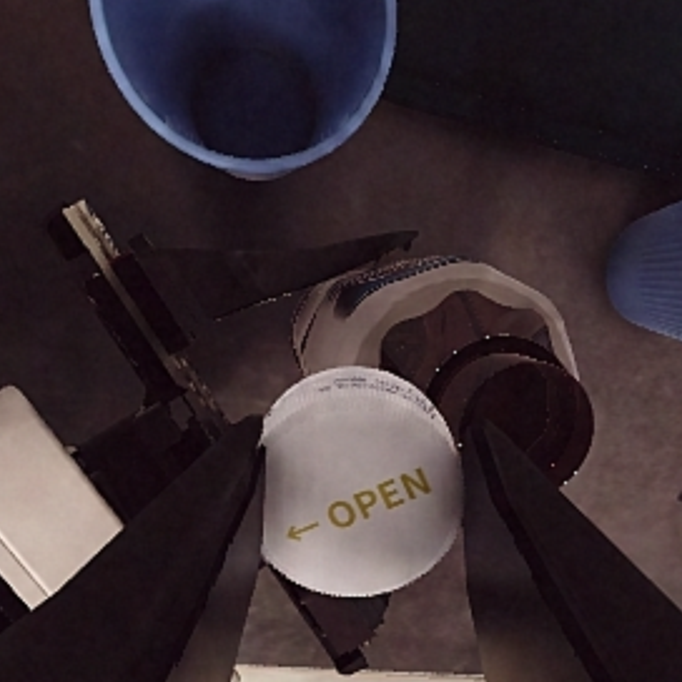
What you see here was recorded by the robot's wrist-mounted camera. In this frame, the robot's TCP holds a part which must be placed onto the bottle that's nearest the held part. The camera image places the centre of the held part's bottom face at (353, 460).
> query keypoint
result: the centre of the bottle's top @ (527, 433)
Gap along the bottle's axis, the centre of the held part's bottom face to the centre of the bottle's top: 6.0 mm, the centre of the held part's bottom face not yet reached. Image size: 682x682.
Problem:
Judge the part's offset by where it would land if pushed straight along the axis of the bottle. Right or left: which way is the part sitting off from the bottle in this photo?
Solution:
left
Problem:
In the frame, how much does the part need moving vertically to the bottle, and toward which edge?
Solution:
1.7 mm, toward the top edge
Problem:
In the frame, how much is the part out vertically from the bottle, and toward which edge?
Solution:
1.7 mm, toward the bottom edge
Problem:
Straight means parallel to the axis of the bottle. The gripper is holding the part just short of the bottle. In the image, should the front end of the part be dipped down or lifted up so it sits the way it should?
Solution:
down
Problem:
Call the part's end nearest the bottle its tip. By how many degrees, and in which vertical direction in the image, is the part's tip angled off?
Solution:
7° up
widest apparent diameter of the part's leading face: 194 px
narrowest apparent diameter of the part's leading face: 178 px
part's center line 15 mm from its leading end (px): (354, 505)
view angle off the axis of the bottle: 27°
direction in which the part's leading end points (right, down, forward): [-0.03, -0.36, 0.93]
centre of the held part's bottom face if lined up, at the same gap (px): (542, 441)
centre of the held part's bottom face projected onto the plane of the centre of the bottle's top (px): (348, 450)
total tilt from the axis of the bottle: 11°
